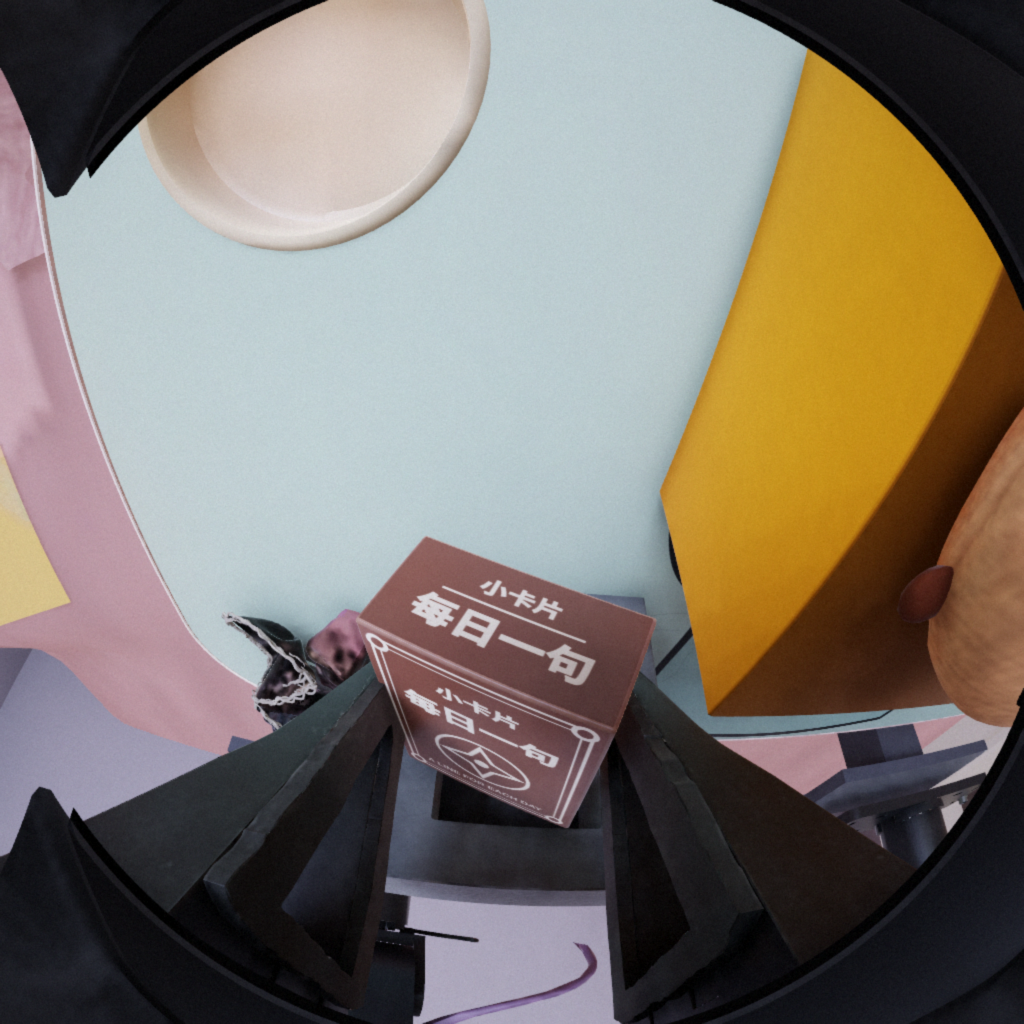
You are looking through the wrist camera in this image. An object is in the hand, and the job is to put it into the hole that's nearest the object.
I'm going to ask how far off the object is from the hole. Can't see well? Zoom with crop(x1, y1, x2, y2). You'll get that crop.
crop(310, 550, 670, 910)
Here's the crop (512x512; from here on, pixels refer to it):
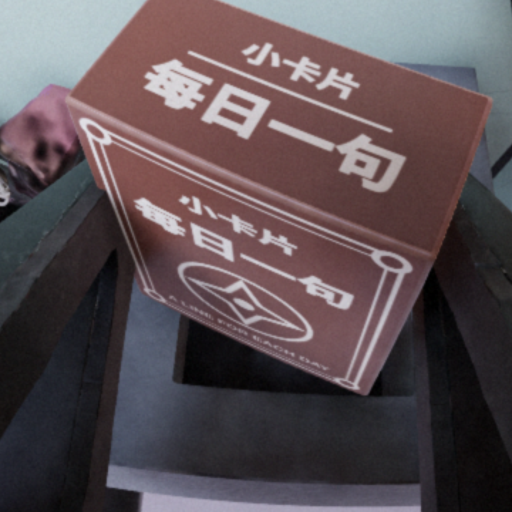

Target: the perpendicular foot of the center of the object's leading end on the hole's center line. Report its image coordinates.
[308, 297]

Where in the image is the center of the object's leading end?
[276, 296]

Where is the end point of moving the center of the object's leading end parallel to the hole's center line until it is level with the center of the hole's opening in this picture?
[268, 332]

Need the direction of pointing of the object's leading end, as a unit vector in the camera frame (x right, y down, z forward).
[-0.02, 0.74, 0.67]

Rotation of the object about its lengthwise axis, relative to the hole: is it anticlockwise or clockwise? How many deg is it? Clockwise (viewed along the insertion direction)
clockwise, 23 degrees

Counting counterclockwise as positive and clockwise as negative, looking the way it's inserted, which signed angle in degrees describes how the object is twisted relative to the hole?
-23°

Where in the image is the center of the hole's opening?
[297, 333]

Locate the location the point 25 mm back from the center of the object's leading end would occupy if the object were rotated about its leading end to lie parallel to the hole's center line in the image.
[290, 229]

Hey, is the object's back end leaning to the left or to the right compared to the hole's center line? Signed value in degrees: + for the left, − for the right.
4

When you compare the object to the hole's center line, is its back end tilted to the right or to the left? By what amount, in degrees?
left, 4 degrees

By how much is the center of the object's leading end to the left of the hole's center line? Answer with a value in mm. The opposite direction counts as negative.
5.1

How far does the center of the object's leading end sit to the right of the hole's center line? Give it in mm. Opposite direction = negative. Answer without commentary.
-5.1

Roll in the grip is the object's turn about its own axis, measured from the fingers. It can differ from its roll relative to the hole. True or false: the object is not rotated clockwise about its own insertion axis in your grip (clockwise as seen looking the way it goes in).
False

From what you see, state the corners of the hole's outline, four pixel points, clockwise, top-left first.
[186, 267], [410, 282], [414, 396], [171, 382]

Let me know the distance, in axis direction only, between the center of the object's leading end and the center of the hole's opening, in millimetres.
19.3 mm

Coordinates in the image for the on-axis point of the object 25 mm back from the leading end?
[277, 231]

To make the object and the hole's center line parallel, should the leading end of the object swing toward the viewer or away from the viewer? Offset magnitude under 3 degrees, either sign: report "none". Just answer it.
none

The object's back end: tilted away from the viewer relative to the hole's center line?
no
